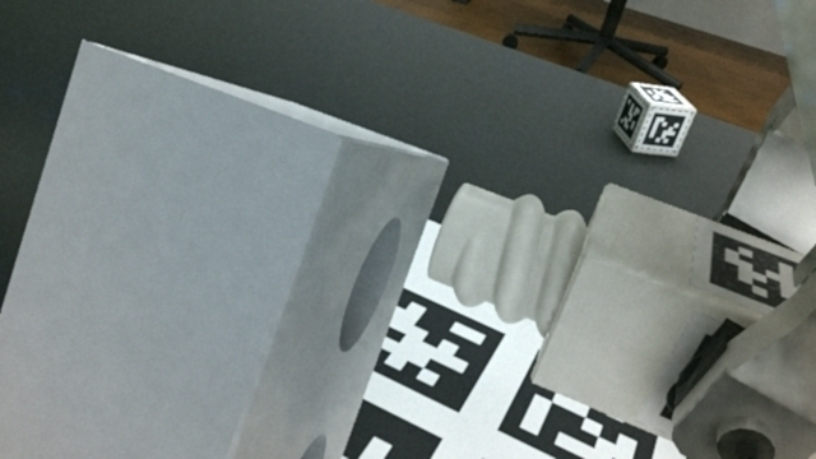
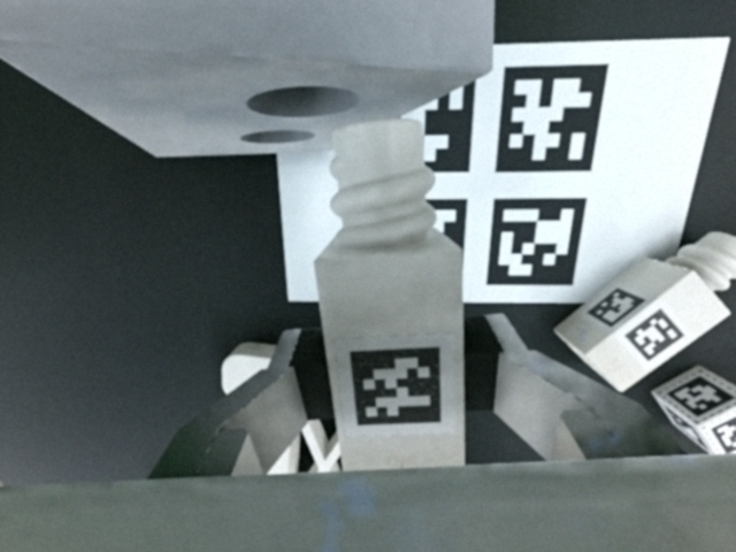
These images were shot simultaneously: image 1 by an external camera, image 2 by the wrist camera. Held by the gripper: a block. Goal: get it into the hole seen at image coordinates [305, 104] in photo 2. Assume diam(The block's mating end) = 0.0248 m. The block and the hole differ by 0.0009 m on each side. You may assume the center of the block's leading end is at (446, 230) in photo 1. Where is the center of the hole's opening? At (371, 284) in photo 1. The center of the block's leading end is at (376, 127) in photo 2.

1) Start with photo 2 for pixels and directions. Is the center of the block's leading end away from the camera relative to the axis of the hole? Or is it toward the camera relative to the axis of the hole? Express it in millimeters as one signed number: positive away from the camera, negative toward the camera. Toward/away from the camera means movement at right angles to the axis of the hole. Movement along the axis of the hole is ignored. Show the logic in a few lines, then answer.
Photo 2: leading end at (376, 127), hole at (305, 104)
Photo 1: leading end at (446, 230), hole at (371, 284)
Let g be the gap along the axis, d the offset away from photo 2's camera, and s the offset to the right in photo 2
s ≈ 15.8 mm
In photo 2 it looks 5.2 mm out along the axis: 0.97 g + 0.24 d - 0.02 s = 5.2
In photo 1 it looks -15.3 mm across the axis (down is positive): 0.85 d - 0.52 s = -15.3
Solving: g = 7.7 mm, d = -8.3 mm
So: -8.3
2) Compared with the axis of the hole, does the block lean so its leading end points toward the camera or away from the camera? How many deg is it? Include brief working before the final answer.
If it were straight, the block would be seen about 80° from end-on
It's seen about 81° from end-on
Its rear end leans 81 - 80 = 1° away from the camera, so its leading end points toward the camera
So: toward, 1 deg
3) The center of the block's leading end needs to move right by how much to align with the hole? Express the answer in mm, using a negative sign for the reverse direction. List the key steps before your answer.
Leading end at (376, 127), hole at (305, 104)
Gap along the axis ≈ 7.7 mm
Pushed straight in, it lands at (374, 88)
Its miss has a component of 70.0 px right
Scale that way ≈ 4.42 px/mm
Offset = 70.0 / 4.42 = 15.8 mm
So: -15.8
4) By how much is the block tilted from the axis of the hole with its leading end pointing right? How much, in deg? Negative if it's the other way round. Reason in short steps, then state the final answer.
Leading end at (376, 127)
50 mm back along its center line: (392, 333)
If it were straight, that would be at (390, 334)
The difference has a component of 2.3 px right
At about 3.8 px/mm, that's 2.3 / 3.8 = 0.6 mm
Its rear end leans asin(0.6 / 50) = 1° that way, so its leading end points left
So: -1
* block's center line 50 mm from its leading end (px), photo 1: (696, 329)
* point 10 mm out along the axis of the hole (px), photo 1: (421, 305)
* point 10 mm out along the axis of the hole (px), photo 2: (310, 149)
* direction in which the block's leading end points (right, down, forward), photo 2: [-0.09, -0.96, -0.27]
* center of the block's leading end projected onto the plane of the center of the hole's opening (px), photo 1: (410, 216)
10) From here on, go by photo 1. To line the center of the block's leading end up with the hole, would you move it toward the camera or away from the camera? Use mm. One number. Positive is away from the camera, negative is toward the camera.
-10.0
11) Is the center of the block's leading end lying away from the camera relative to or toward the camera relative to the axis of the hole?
away
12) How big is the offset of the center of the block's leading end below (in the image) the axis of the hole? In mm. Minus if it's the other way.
-14.8
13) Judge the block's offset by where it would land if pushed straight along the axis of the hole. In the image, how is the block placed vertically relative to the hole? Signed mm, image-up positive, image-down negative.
+14.8 mm
